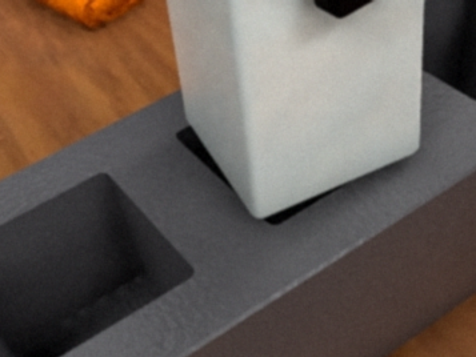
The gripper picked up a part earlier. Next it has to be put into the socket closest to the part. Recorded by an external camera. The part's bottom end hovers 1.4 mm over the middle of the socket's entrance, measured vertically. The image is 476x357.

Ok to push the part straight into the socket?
Not yet. Roll the part 10.2° counterclockwise, as seen from its rear end. Move the part 1.1 mm left and 1.4 mm farther from the camera. Then slide it straight in.
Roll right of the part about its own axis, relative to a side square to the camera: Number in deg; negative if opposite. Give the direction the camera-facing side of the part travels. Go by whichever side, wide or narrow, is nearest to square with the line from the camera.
+24.8
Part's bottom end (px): (297, 134)
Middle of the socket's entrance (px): (291, 136)
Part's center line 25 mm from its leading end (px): (288, 16)
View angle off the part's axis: 50.7°
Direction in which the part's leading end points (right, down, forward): [0.11, 0.56, 0.82]
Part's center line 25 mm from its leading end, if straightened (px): (289, 14)
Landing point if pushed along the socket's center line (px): (297, 140)
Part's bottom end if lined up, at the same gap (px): (291, 131)
